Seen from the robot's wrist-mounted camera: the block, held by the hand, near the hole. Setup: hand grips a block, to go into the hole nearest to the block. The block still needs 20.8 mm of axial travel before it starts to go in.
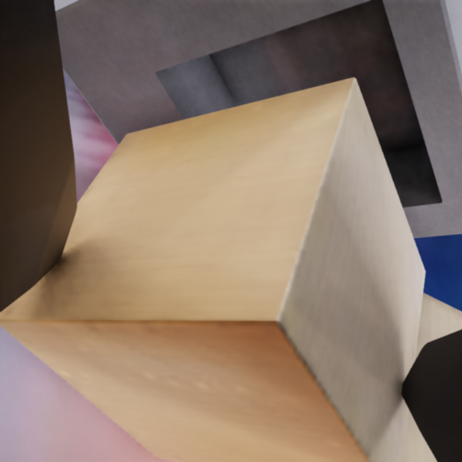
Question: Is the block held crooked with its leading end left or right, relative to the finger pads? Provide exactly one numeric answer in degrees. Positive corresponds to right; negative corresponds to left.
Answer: 4
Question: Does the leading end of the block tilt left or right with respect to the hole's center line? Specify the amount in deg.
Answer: right, 1°
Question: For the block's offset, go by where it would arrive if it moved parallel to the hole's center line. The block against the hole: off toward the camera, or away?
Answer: away
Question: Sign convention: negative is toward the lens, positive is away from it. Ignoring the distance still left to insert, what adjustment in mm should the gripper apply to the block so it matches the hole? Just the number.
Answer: -5
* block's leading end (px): (277, 202)
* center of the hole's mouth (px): (299, 138)
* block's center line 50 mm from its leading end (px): (209, 380)
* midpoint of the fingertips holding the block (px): (245, 300)
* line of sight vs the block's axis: 48°
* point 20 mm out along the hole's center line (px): (282, 188)
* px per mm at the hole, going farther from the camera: 2.9
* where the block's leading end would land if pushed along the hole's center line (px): (295, 150)
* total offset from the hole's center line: 5 mm
